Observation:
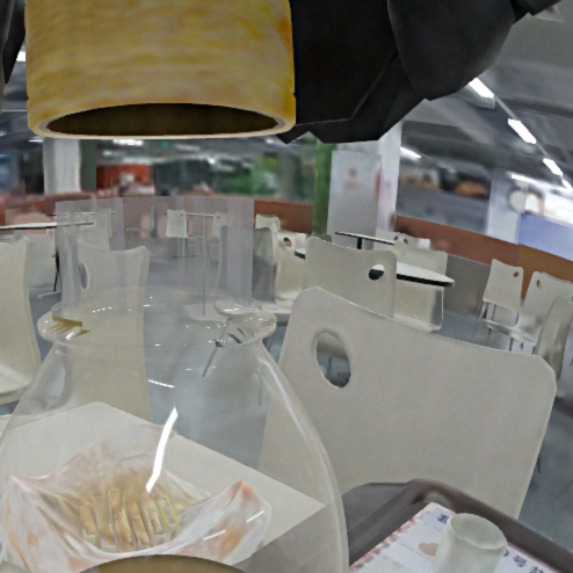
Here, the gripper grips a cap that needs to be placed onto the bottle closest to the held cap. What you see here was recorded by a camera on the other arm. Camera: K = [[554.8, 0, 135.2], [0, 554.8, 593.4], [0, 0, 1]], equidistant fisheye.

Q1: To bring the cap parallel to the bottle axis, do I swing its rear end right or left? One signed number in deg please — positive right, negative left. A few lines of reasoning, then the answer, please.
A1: Bottom at [162, 124]
10 mm back along its center line: [159, 47]
If it were straight, that would be at [160, 46]
The difference has a component of 1.0 px left
At about 9.26 px/mm, that's 1.0 / 9.26 = 0.1 mm
Its rear end leans asin(0.1 / 10) = 1° that way, so its bottom points right
Answer: +1
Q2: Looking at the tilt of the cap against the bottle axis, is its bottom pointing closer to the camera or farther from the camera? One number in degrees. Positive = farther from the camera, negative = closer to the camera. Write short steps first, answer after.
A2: Bottom at [162, 124]
10 mm back along its center line: [159, 47]
If it were straight, that would be at [160, 46]
The difference has a component of 0.6 px farther from the camera
At about 2.04 px/mm, that's 0.6 / 2.04 = 0.3 mm
Its rear end leans asin(0.3 / 10) = 2° that way, so its bottom points closer to the camera
Answer: -2
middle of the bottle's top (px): [153, 195]
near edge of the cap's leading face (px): [162, 102]
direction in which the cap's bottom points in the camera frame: [0.04, 0.77, 0.64]
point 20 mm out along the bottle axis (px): [149, 43]
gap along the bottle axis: 8.8 mm
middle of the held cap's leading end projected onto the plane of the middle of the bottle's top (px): [163, 195]
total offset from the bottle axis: 3.3 mm
